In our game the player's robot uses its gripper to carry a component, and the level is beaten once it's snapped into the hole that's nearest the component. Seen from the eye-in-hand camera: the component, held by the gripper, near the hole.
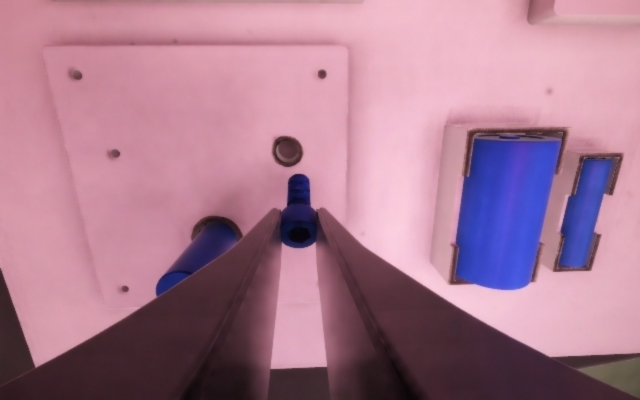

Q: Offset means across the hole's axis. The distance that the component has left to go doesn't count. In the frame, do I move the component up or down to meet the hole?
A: up

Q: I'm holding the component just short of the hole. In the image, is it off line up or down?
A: down

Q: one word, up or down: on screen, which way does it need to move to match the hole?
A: up

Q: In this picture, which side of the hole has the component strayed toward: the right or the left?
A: It has strayed toward the right.

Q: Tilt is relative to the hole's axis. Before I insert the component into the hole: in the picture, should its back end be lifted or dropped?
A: Lifted
